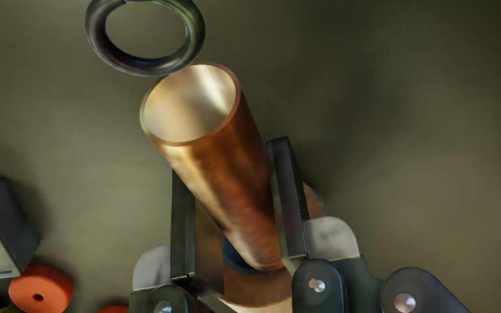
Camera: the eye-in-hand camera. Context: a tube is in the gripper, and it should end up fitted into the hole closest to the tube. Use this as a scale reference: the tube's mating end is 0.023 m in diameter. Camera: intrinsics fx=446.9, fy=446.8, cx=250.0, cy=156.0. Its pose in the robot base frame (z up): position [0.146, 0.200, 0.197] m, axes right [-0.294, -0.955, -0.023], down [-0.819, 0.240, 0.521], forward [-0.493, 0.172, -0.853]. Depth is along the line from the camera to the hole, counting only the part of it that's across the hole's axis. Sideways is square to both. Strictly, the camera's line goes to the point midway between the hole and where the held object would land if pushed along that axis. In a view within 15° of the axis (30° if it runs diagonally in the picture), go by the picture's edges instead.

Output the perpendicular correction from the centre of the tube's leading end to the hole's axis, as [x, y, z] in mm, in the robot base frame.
[3.2, 5.3, -4.8]
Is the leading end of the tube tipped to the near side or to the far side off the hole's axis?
Near side
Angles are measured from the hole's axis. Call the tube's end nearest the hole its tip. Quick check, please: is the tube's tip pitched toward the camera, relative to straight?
Yes
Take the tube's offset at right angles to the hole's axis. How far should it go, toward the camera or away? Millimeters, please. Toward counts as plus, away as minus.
-7 mm
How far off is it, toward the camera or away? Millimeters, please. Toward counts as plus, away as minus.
+7 mm
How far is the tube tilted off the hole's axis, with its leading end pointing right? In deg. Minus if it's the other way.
0
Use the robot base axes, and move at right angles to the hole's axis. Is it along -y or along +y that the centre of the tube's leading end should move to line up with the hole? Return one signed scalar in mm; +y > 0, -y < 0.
5
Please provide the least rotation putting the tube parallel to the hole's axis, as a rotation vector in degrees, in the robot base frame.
[1, -4, -2]
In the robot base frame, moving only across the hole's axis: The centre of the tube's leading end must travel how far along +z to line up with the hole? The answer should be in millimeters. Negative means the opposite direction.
-5
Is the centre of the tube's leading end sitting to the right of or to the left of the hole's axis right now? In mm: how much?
Right, 3 mm
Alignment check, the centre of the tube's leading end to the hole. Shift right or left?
Left
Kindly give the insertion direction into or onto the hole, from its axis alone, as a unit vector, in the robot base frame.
[-0.86, 0.07, -0.50]
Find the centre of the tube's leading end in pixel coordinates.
(268, 240)
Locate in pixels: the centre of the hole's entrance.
(255, 232)
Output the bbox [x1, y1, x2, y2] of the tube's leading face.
[238, 211, 299, 270]
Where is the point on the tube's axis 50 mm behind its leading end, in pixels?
(231, 175)
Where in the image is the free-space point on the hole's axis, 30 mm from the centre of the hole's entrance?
(237, 203)
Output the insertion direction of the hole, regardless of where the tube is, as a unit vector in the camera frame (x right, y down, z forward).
[0.20, 0.46, 0.86]
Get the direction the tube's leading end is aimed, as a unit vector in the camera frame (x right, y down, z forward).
[0.24, 0.51, 0.82]
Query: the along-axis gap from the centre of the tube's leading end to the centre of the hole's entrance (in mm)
5 mm
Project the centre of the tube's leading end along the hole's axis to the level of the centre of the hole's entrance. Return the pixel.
(270, 243)
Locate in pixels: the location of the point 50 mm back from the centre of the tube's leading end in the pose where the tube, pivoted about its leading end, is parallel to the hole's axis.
(238, 184)
